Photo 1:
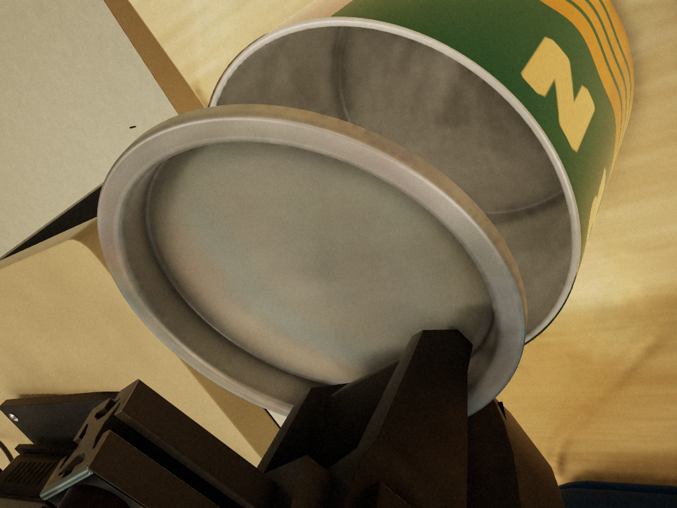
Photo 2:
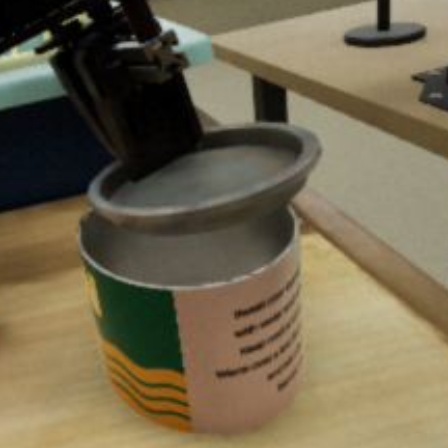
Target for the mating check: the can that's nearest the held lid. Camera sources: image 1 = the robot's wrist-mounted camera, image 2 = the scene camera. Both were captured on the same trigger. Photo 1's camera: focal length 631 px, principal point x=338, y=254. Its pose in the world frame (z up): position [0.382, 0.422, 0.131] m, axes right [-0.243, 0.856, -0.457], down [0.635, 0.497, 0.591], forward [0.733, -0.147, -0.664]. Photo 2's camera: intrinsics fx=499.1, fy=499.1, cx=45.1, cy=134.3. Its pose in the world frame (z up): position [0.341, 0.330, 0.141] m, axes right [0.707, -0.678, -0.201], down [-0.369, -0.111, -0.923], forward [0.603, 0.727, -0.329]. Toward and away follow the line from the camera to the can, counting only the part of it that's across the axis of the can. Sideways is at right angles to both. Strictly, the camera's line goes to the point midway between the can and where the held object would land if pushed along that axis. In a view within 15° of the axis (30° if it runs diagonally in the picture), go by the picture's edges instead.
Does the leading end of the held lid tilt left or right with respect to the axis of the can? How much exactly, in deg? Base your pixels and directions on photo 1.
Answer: 10° left
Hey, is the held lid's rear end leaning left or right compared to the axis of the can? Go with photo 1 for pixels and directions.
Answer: Right
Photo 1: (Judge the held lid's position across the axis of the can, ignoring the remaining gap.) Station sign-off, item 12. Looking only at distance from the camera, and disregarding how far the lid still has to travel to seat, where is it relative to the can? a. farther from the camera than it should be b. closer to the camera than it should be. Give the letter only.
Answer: a
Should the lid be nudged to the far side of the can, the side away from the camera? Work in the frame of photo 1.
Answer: No
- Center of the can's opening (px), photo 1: x=369, y=220
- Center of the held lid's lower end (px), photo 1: x=315, y=268
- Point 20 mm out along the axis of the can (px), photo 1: x=308, y=299
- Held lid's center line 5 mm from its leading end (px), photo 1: x=305, y=290
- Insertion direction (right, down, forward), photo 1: [0.46, -0.59, 0.66]
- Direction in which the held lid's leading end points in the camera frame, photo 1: [0.30, -0.67, 0.68]
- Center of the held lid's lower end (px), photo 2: x=201, y=188
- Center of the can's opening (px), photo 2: x=180, y=220
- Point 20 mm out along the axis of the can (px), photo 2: x=173, y=161
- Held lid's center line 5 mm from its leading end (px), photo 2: x=197, y=173
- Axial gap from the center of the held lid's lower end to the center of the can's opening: 8.2 mm
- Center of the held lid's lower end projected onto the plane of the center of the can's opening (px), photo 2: x=204, y=212
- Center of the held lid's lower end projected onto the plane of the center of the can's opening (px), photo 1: x=339, y=239
